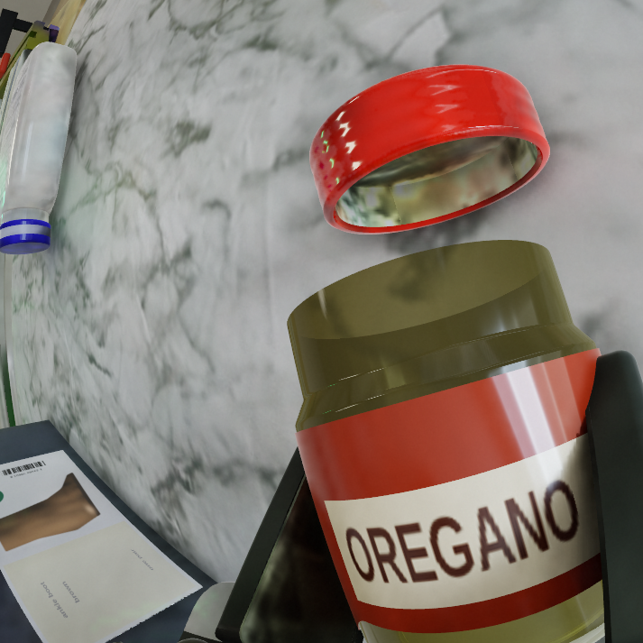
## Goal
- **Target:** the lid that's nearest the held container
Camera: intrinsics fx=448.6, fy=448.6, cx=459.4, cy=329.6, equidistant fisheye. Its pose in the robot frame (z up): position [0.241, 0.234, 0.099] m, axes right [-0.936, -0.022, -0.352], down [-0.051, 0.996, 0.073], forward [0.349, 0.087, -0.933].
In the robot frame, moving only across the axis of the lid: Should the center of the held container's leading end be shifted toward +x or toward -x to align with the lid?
-x
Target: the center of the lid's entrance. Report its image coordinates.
(439, 190)
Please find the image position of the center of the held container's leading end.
(421, 297)
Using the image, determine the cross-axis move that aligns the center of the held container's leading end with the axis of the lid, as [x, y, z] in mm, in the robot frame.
[-2.5, -0.9, -15.6]
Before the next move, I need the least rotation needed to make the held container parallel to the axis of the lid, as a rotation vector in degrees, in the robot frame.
[-6, -2, -2]
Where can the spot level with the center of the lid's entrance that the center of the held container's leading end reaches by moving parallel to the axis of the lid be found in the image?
(385, 177)
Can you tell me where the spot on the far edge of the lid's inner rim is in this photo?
(444, 220)
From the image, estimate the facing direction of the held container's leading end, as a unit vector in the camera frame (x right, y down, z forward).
[-0.27, -0.95, 0.16]
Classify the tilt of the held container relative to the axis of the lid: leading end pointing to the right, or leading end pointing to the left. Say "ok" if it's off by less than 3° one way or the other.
ok
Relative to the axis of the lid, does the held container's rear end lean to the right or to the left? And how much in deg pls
Left, 1°
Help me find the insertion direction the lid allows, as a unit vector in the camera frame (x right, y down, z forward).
[-0.29, -0.96, 0.04]
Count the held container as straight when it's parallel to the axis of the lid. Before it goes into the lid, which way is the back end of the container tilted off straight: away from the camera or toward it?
The back end is tilted 7° toward the camera.
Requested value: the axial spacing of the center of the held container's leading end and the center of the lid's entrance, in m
0.020 m
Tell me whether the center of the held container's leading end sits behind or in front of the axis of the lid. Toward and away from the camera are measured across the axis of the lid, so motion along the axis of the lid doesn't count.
In front
